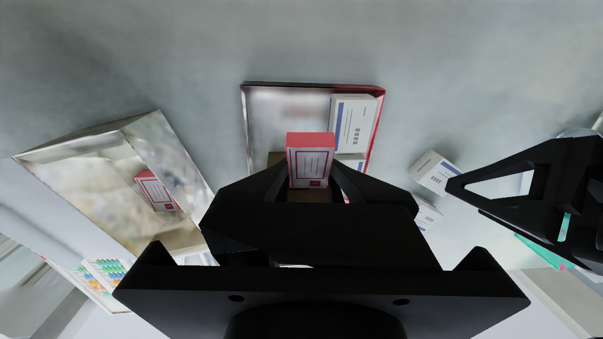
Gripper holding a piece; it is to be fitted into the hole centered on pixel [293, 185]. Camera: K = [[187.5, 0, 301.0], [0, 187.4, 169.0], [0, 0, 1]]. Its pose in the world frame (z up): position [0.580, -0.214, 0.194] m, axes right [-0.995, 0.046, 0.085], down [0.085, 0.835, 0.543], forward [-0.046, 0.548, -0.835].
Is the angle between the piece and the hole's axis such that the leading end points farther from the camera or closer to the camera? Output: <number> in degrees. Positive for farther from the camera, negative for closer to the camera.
24
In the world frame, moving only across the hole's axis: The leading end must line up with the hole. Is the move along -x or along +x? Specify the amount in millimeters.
+x, 12 mm
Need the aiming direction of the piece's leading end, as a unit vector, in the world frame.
[0.01, 0.92, -0.40]
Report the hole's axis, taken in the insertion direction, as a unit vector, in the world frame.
[0.07, 1.00, 0.00]
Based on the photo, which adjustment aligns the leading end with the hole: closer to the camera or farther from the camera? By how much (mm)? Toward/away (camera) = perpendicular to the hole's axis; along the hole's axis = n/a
0 mm
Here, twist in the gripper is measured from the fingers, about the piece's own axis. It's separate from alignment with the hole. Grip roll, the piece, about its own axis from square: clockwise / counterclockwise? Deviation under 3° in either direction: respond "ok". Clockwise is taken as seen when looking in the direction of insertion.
ok
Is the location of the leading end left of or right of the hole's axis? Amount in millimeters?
right, 12 mm
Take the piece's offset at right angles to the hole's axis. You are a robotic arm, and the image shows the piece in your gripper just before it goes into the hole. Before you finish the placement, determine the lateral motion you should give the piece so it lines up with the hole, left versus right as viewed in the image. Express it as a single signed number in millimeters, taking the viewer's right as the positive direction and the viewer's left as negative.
-12 mm
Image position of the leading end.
[307, 181]
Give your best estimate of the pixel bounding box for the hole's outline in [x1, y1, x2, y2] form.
[275, 180, 312, 190]
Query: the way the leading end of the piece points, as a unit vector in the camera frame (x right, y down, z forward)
[0.00, 0.55, 0.84]
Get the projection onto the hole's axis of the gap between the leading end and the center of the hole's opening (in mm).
4 mm
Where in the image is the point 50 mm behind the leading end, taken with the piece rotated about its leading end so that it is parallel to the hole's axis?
[311, 124]
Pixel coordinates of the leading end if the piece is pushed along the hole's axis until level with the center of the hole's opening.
[307, 185]
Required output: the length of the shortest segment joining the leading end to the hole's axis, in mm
12 mm
